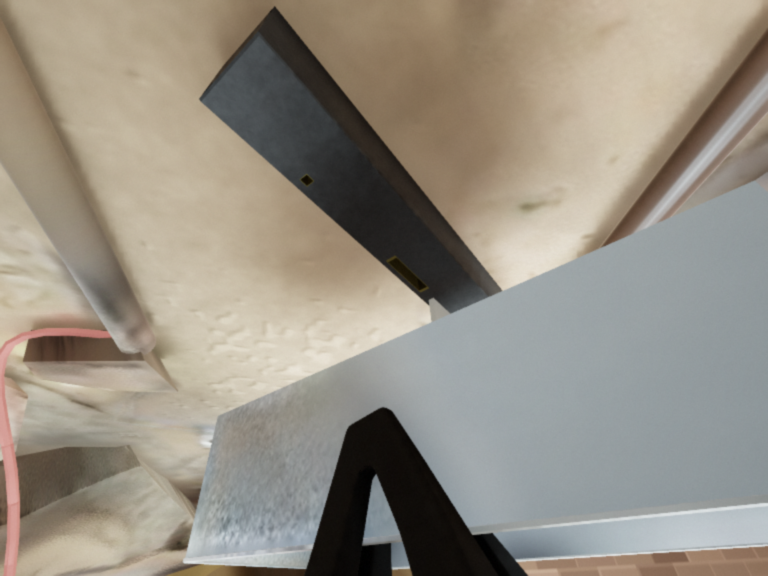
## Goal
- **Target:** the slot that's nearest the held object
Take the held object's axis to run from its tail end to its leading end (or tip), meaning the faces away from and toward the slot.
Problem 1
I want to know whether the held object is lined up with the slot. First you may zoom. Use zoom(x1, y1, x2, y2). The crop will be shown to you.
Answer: zoom(320, 240, 620, 540)
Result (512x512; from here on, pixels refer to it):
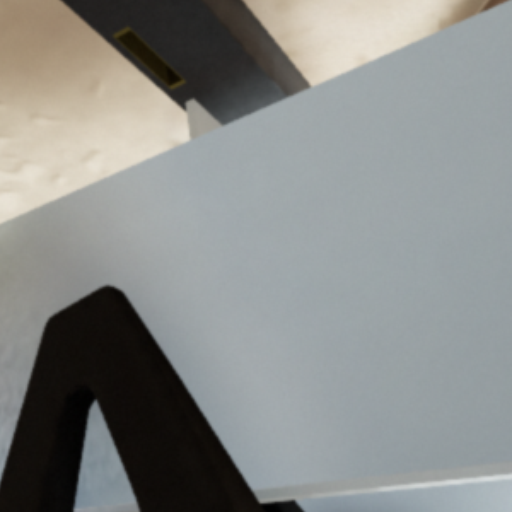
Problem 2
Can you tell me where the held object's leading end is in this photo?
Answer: (211, 121)
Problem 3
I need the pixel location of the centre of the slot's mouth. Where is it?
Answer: (151, 59)
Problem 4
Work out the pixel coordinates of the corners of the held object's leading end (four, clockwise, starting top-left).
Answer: (185, 102), (193, 98), (236, 138), (228, 141)
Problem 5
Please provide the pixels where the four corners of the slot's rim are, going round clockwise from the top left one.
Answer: (116, 38), (130, 30), (182, 79), (169, 86)
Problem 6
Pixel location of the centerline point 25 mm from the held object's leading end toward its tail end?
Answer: (225, 199)
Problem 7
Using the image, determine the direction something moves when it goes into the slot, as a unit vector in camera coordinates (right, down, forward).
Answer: [-0.05, -0.75, 0.65]
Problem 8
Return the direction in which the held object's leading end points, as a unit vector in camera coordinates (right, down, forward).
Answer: [-0.03, -0.76, 0.65]
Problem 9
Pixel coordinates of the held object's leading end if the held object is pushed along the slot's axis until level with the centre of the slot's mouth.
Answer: (205, 87)
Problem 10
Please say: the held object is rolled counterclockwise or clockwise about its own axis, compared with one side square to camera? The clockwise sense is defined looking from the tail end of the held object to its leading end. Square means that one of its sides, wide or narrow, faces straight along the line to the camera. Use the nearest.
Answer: counterclockwise
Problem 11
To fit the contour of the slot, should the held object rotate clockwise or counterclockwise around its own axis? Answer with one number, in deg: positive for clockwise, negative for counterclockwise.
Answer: 0
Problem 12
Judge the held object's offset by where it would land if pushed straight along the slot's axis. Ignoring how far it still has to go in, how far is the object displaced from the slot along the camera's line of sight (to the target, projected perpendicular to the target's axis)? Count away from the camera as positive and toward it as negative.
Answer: +15.6 mm
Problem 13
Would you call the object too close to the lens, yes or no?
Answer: No
